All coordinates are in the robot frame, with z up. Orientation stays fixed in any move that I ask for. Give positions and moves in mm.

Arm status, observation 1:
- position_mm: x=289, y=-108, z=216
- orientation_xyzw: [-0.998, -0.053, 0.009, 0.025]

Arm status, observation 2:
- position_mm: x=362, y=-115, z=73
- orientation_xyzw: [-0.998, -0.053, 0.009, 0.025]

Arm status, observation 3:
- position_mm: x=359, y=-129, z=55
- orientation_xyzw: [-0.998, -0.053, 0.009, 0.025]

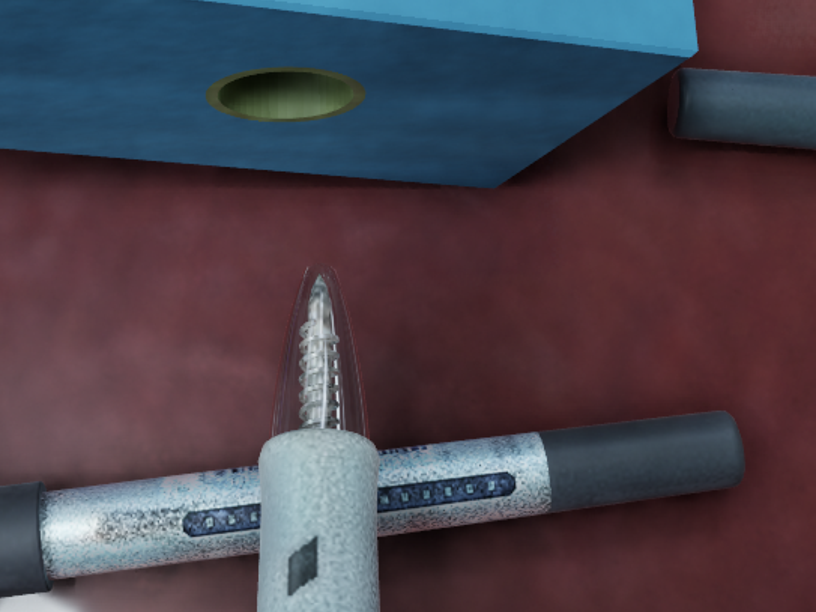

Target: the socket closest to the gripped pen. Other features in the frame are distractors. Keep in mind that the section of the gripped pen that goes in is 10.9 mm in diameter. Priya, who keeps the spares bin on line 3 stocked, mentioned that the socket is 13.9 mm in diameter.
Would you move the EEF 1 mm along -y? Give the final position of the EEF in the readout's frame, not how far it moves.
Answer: x=359, y=-130, z=55
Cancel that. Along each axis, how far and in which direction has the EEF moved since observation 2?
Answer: x=-3, y=-14, z=-18
